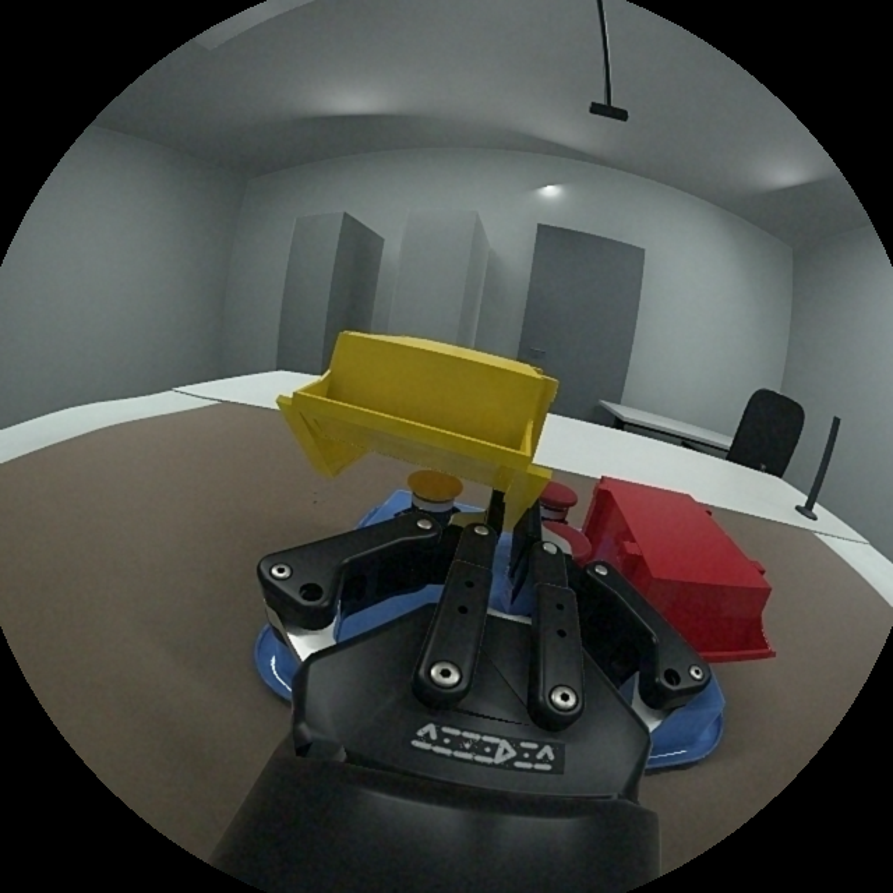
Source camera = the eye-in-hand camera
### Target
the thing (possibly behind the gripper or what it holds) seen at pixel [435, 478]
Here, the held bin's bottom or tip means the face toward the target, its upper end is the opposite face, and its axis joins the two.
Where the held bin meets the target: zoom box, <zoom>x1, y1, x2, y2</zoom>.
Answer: <zoom>300, 290, 610, 600</zoom>
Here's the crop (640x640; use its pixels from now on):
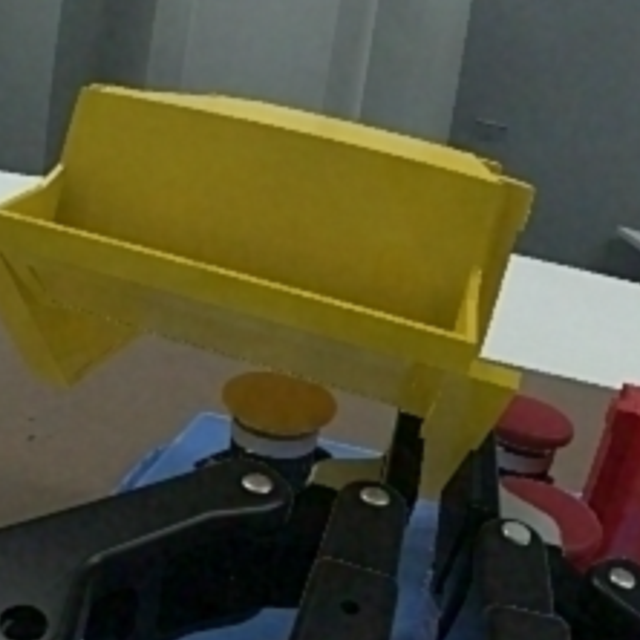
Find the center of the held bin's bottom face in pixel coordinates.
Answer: (286, 350)
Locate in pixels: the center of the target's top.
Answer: (280, 389)
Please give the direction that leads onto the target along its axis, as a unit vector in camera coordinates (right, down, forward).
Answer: [-0.15, 0.94, 0.31]
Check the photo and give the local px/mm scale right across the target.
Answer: 3.0
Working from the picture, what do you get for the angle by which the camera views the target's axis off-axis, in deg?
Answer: 66
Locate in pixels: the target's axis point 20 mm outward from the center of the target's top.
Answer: (288, 333)
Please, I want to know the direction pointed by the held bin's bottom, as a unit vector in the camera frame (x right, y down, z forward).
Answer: [-0.22, 0.92, 0.32]
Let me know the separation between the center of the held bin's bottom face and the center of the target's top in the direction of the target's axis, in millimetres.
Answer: 12.0
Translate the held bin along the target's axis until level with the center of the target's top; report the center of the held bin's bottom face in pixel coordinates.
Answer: (281, 382)
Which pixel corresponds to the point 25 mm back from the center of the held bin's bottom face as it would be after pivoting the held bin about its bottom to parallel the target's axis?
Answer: (297, 279)
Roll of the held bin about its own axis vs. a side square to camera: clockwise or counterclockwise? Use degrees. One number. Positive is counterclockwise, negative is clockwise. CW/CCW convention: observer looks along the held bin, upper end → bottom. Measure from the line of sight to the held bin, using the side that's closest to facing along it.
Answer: -8
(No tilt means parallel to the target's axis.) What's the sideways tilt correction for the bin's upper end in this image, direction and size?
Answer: Left, 4°
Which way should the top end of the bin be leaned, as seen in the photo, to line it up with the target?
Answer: Left
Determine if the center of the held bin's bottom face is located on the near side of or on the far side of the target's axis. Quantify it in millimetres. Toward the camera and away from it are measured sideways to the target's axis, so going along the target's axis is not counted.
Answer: Unclear from this view: somewhere between 1.0 mm to the far side and 12.0 mm to the far side. A closer look or another angle would help.
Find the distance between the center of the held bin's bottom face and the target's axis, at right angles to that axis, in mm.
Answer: 6.1
